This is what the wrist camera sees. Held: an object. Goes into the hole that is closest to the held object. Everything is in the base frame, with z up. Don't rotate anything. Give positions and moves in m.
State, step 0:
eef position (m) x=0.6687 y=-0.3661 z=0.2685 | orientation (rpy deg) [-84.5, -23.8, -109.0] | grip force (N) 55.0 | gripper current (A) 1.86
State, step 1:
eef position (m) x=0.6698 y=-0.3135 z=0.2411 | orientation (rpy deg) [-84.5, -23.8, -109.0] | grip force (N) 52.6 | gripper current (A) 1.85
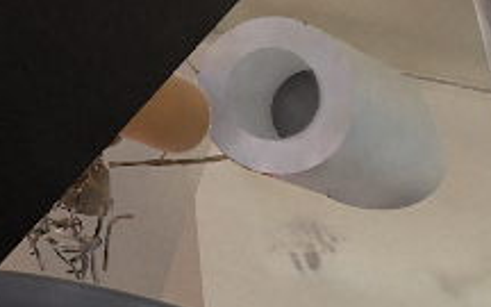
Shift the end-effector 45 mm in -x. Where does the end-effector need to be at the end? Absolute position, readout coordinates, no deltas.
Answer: x=0.6248 y=-0.3135 z=0.2411
